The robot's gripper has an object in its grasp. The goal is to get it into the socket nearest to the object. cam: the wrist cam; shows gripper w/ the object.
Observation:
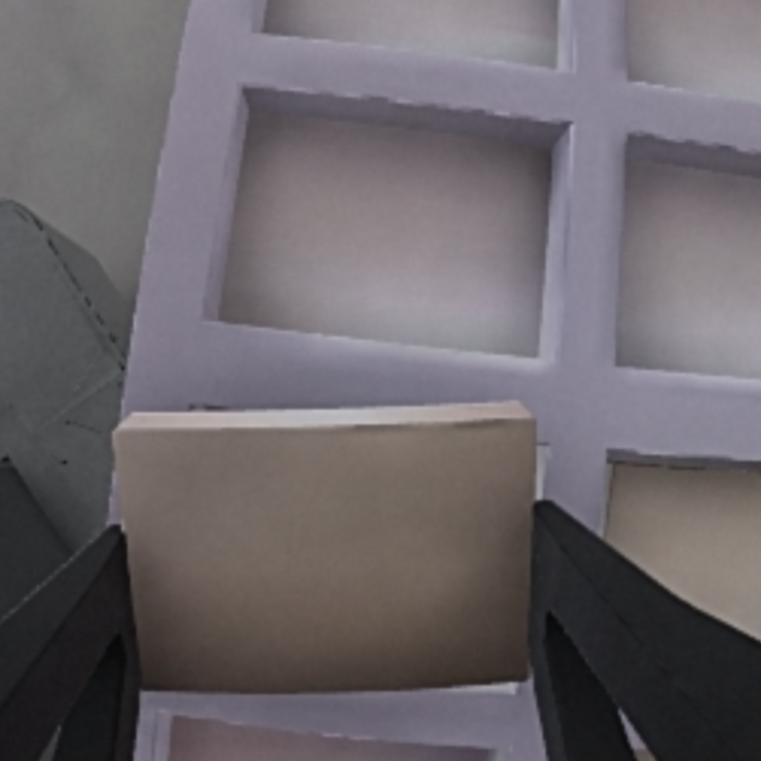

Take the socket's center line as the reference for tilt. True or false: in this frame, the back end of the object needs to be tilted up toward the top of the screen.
True
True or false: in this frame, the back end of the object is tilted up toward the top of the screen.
False
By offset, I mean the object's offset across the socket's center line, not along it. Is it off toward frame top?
Yes
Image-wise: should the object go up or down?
Down
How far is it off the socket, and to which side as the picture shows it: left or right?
3.9 mm to the left
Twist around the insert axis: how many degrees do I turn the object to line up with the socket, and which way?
9°, clockwise
